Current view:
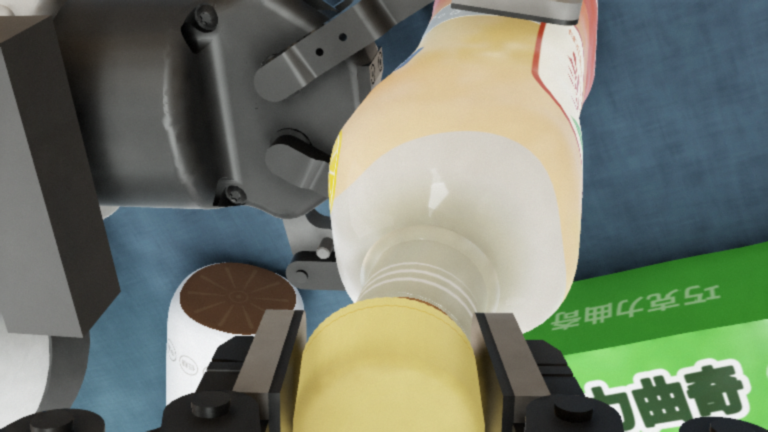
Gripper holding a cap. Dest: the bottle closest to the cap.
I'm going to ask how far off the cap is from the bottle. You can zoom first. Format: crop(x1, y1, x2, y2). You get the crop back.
crop(250, 112, 570, 432)
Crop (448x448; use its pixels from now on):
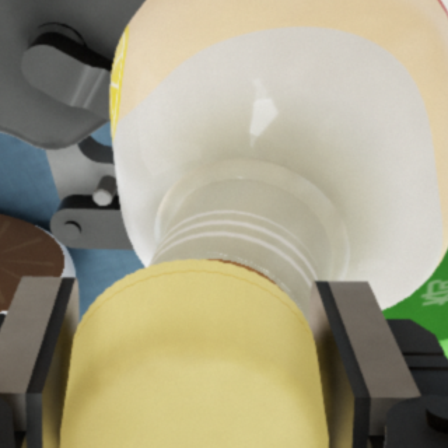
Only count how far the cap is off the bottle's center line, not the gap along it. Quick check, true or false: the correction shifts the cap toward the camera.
False
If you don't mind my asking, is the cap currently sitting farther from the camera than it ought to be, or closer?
closer
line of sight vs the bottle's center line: 40°
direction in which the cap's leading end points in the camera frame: [0.00, -0.42, 0.91]
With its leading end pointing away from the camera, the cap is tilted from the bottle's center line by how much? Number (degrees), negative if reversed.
8
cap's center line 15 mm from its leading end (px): (194, 441)
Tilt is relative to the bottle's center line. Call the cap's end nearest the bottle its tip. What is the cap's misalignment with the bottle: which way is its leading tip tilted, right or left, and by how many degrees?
Left, 11 degrees
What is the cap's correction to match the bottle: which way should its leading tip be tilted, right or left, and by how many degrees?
Right, 11 degrees
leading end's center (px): (193, 364)
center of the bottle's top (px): (221, 327)
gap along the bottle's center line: 17 mm
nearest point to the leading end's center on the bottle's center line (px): (194, 410)
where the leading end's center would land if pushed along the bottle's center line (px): (222, 283)
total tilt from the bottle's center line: 14°
